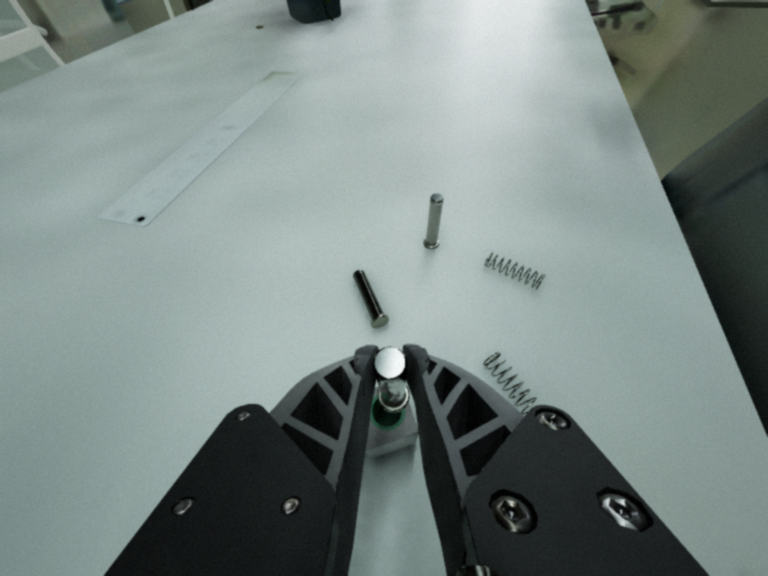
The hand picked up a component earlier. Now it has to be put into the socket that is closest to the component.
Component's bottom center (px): [393, 395]
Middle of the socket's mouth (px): [386, 410]
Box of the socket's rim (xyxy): [372, 395, 401, 426]
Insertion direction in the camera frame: [0.04, 0.58, 0.81]
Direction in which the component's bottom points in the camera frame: [0.05, 0.50, 0.86]
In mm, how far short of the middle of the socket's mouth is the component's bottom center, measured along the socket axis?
Can't tell exactly from nearly end-on: about 15 to 36 mm. A side view would settle it.
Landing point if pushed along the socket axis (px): [394, 410]
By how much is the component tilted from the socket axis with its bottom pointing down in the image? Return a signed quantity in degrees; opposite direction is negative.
-5
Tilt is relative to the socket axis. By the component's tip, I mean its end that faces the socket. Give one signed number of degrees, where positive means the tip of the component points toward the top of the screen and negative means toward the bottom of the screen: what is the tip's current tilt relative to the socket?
5
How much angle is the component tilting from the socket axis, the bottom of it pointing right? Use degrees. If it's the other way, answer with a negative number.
1
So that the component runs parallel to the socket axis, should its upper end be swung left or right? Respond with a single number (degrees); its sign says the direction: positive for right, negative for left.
1
